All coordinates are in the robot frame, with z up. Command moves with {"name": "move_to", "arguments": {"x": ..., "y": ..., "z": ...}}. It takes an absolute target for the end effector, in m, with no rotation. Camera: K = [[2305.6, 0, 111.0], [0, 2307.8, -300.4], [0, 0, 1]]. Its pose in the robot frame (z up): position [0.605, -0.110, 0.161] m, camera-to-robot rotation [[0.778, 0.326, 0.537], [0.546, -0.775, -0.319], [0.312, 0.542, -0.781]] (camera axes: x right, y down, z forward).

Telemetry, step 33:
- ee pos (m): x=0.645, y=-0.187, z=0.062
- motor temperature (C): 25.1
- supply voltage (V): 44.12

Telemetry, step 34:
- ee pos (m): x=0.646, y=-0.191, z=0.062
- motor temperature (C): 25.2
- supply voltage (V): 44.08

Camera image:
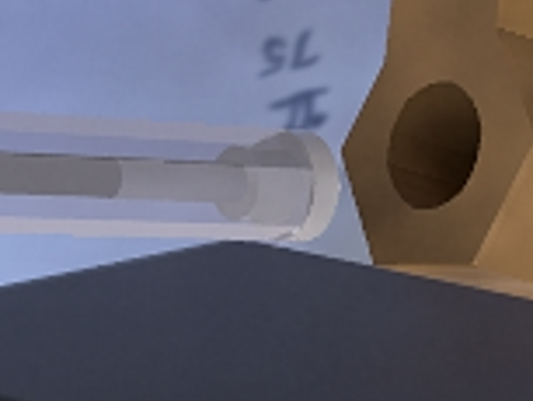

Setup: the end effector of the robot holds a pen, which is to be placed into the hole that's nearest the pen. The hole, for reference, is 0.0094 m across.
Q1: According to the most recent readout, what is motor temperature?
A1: 25.2 C
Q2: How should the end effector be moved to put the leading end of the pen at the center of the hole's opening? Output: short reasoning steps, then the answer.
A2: Now at x=0.646, y=-0.191, z=0.062
Move by x=0.008, y=0.006, z=-0.001
x: 0.646 + 0.008 = 0.654
y: -0.191 + 0.006 = -0.185
z: 0.062 - 0.001 = 0.061
Answer: {"name": "move_to", "arguments": {"x": 0.654, "y": -0.185, "z": 0.061}}
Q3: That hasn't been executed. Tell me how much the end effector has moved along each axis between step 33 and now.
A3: x=0.001, y=-0.004, z=0.000
